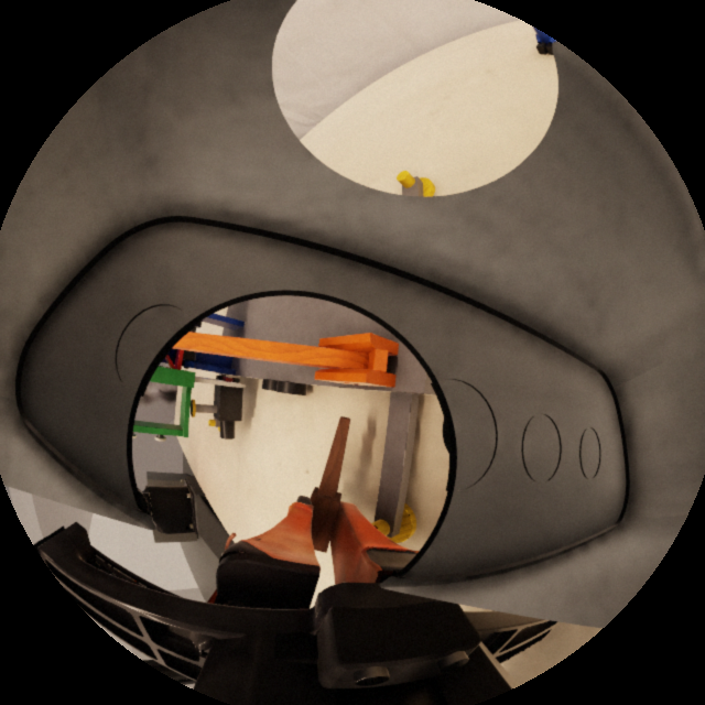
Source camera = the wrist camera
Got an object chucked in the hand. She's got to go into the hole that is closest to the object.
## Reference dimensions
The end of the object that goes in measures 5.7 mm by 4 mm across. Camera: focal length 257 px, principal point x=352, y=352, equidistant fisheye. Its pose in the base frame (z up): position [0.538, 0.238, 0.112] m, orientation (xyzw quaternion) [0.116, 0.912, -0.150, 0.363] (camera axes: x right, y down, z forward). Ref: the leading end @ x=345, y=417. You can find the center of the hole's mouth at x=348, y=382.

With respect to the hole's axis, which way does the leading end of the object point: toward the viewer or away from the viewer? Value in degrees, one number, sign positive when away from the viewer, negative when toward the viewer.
-1.4
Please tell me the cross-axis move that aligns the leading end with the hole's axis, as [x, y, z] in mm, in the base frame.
[-1.5, 0.5, 1.6]
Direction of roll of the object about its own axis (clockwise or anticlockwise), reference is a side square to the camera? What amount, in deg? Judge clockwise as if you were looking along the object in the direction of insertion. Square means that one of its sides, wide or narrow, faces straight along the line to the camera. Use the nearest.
Hard to tell from this view: probably between 5.0° clockwise and 37.0° anticlockwise. I'd look again from closer, or from another side.
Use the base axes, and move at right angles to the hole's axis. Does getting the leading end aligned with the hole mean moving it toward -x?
Yes
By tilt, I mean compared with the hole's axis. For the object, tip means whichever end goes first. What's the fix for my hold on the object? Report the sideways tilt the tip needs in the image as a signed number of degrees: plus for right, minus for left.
-8.1°
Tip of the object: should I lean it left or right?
Left.
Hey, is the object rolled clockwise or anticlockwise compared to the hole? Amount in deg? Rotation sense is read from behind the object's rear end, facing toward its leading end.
Hard to tell from this view: somewhere between 6.0° clockwise and 36.0° anticlockwise. A closer look or another angle would help.
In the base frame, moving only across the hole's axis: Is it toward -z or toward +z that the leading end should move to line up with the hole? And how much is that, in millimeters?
+z, 2 mm
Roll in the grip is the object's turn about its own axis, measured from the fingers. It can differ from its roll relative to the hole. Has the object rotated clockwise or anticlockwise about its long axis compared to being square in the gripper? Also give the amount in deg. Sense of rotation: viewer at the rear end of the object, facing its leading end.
Unclear from this view: probably between 4.0° clockwise and 39.0° anticlockwise. I'd look again from closer, or from another side.
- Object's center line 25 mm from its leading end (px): x=333, y=467
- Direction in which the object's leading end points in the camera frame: [0.23, -0.96, 0.13]
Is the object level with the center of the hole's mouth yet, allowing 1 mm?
No
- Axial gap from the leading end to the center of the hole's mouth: 16 mm
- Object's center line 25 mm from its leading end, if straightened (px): x=341, y=468
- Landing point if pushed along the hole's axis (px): x=348, y=382
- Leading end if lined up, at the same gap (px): x=345, y=418
